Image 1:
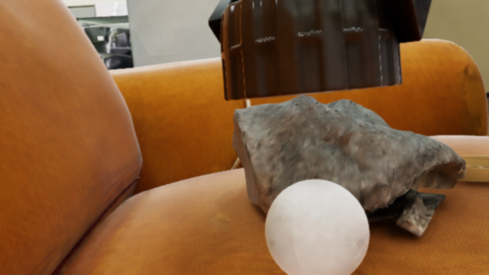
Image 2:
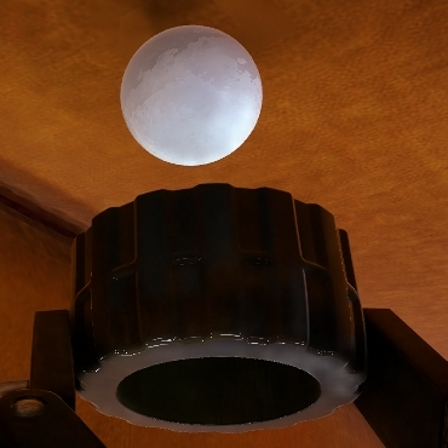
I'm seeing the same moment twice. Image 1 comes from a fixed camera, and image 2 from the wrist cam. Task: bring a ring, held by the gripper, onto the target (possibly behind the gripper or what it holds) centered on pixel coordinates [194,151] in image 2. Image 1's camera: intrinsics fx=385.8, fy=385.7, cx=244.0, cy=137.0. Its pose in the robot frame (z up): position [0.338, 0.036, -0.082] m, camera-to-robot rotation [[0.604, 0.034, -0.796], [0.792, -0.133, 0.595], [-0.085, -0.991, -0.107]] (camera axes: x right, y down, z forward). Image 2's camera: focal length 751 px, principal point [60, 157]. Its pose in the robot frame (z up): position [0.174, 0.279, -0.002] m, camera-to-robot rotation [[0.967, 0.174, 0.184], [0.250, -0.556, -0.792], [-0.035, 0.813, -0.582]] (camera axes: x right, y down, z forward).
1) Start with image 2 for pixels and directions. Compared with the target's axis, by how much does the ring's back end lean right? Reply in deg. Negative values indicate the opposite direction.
0
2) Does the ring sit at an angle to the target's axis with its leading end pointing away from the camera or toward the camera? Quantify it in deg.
Away, 1 degree
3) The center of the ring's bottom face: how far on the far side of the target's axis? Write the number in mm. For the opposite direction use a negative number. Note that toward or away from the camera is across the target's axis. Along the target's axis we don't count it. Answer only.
-3
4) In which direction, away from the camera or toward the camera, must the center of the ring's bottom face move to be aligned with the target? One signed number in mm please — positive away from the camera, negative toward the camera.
3
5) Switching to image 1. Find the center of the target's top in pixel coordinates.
[312, 181]
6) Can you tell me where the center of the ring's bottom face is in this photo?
[310, 94]
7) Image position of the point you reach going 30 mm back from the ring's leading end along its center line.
[304, 8]
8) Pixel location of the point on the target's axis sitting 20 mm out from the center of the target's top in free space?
[309, 126]
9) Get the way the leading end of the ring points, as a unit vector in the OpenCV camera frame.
[0.09, 0.99, 0.09]
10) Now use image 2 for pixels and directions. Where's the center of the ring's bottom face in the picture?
[205, 256]
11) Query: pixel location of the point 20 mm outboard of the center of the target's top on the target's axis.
[200, 218]
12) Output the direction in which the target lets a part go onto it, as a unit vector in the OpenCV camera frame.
[0.04, -0.81, 0.58]
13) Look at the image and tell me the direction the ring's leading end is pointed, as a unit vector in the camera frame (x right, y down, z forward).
[0.05, -0.81, 0.59]
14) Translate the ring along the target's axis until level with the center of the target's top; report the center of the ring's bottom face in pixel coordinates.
[196, 145]
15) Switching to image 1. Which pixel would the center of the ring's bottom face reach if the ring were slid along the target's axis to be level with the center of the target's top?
[315, 179]
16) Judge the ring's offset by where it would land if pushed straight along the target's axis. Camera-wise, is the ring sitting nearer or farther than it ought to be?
farther
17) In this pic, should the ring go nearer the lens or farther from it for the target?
Nearer
